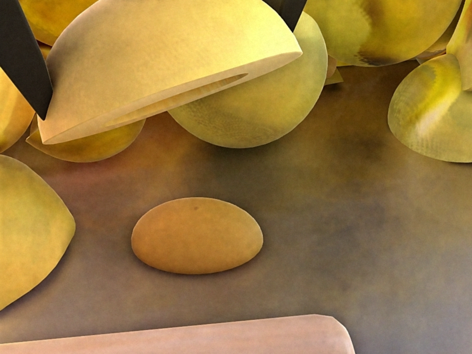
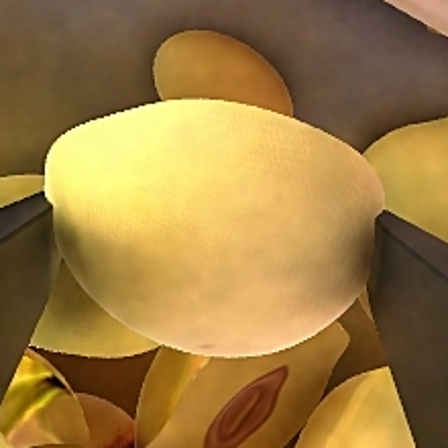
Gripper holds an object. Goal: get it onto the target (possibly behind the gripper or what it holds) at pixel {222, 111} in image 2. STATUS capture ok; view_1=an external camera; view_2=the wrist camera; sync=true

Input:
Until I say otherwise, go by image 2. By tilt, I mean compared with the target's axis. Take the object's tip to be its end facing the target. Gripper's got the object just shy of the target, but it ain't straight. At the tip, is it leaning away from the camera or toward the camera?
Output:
Toward

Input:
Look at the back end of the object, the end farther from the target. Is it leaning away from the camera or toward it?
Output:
Away

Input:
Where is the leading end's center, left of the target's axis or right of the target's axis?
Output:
Left

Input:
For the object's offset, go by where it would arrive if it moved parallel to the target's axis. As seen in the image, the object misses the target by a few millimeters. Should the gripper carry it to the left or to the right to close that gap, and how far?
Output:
To the right, 0.9 mm

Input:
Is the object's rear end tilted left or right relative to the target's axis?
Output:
Left

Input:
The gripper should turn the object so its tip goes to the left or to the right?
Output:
So the tip goes to the left.

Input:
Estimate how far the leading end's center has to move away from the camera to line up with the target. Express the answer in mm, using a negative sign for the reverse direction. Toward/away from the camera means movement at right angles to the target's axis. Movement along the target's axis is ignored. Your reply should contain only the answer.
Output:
-3.1

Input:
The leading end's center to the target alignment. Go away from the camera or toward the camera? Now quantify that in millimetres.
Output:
3.1 mm toward

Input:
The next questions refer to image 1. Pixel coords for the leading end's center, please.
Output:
(174, 102)

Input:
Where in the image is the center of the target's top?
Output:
(192, 208)

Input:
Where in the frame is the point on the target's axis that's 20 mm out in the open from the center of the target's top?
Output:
(184, 152)

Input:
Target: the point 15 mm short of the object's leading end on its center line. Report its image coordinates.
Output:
(154, 47)

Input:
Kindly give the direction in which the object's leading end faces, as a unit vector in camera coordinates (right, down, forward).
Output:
[0.33, 0.94, 0.11]

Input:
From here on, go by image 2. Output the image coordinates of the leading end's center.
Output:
(218, 192)

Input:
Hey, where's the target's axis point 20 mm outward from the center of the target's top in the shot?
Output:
(222, 147)

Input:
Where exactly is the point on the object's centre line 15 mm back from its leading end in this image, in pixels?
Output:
(217, 266)

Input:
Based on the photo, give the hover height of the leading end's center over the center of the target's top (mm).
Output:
33.8

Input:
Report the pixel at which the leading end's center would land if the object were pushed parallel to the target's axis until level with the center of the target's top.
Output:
(218, 123)

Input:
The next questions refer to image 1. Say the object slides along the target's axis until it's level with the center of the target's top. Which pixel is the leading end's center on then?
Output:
(190, 201)

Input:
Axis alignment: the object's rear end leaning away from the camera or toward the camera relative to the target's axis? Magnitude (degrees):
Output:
31° away

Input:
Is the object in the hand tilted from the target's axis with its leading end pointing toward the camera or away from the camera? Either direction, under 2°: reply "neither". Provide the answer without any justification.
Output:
Toward
